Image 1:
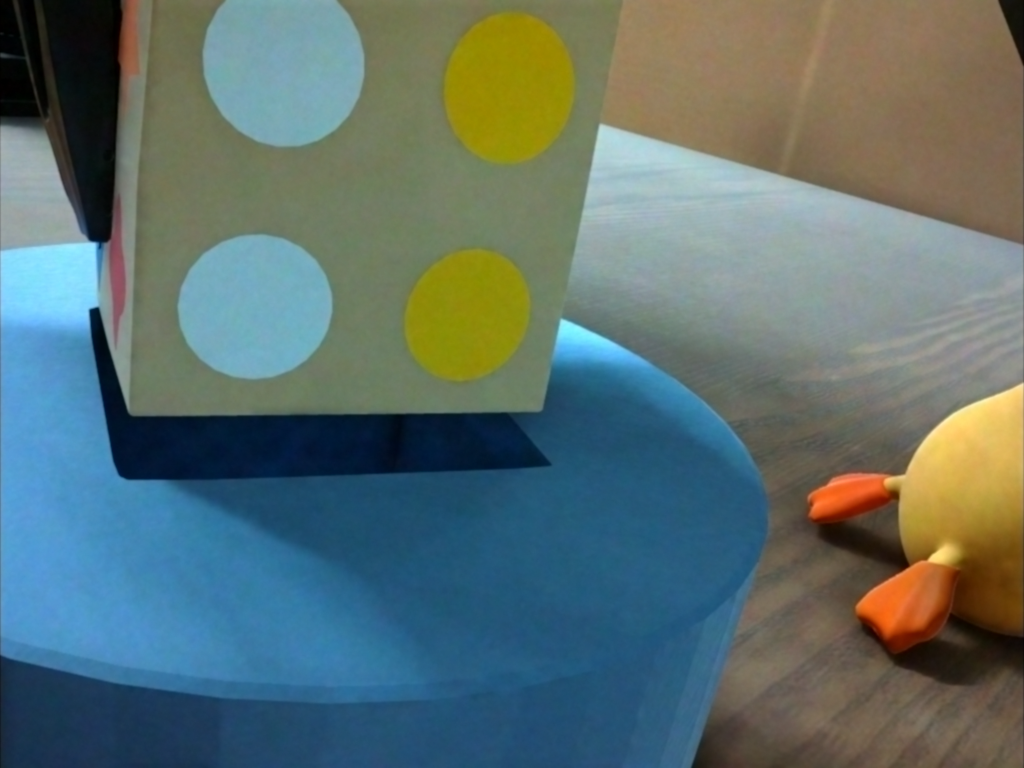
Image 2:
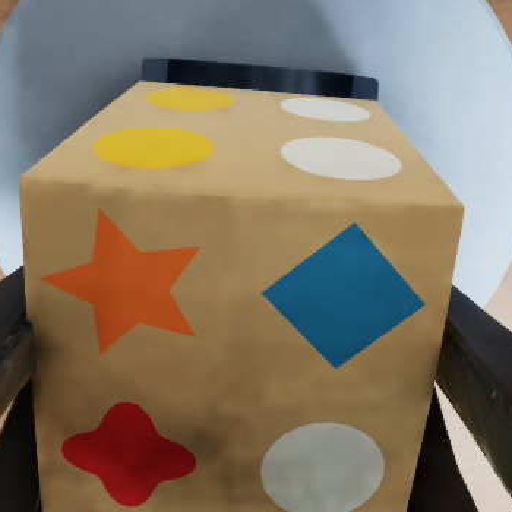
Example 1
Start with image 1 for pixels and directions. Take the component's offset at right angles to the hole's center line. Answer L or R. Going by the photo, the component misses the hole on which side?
L
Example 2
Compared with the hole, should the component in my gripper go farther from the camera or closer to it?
It should go closer to the camera.
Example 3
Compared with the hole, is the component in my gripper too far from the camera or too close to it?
It's too far from the camera.
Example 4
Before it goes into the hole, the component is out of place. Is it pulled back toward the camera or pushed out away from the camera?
Pushed out
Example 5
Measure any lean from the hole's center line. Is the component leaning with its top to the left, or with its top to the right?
Top to the left
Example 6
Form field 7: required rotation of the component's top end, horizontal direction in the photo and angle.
Right, 1.6°
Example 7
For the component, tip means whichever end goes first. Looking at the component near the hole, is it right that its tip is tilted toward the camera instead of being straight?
Yes
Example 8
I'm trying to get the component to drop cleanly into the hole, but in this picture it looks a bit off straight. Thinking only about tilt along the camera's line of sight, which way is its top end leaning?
Away from the camera
